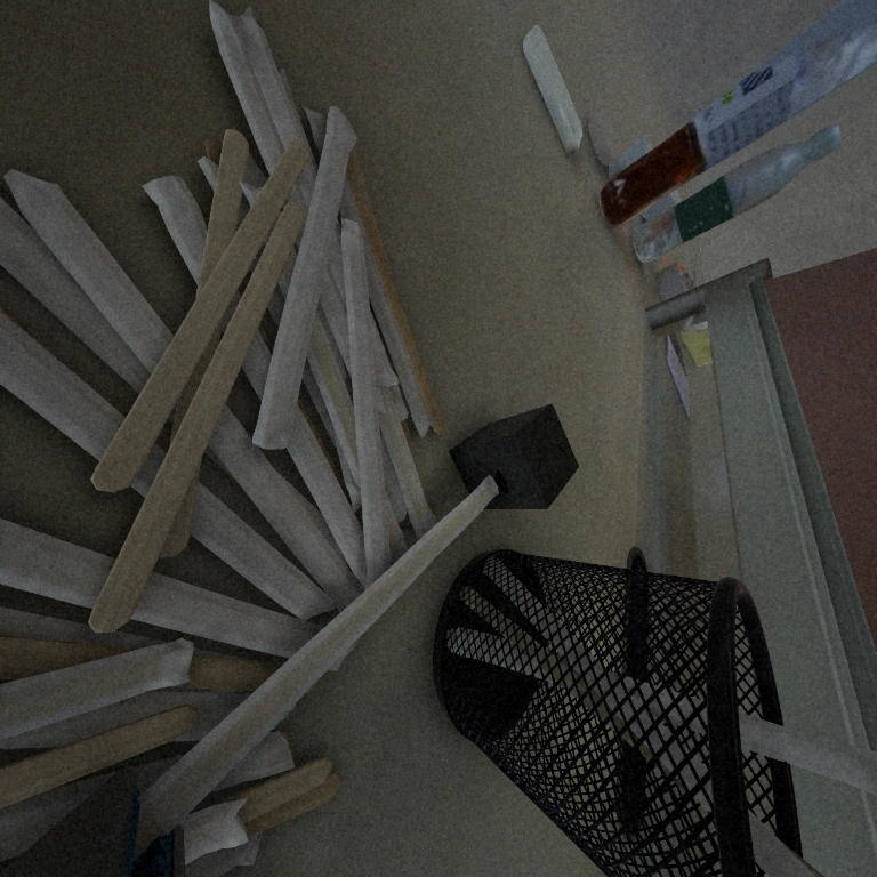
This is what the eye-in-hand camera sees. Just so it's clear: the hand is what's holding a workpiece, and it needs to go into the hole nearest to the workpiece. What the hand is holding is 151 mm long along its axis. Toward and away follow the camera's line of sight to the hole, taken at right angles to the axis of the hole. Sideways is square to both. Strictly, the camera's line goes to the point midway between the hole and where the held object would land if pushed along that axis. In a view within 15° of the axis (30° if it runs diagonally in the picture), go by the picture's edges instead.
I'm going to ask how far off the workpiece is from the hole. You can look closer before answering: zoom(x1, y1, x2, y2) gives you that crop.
zoom(430, 450, 550, 570)
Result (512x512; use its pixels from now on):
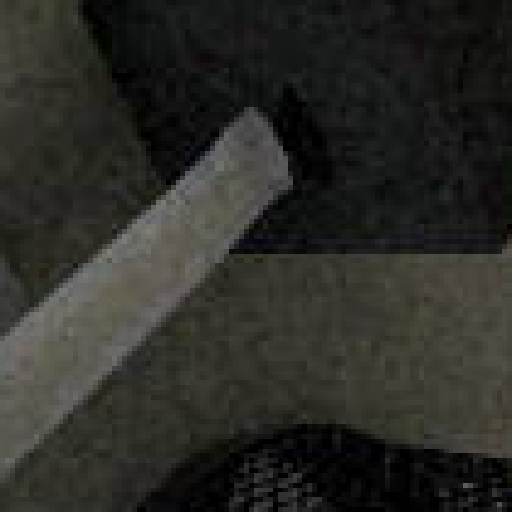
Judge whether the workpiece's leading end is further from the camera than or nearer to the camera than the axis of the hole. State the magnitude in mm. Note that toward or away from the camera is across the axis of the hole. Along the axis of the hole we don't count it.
further, 3.3 mm
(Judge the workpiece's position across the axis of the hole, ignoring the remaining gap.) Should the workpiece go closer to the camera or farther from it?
Closer
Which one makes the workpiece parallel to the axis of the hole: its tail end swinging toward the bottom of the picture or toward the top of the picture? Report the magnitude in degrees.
0°
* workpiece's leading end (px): (273, 143)
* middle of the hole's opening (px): (305, 136)
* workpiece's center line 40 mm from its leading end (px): (39, 370)
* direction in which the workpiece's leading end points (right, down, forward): [0.66, -0.41, 0.63]
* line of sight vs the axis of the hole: 46°
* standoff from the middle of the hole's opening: 1.0 mm
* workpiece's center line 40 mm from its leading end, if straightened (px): (37, 367)
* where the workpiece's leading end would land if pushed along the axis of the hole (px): (278, 138)
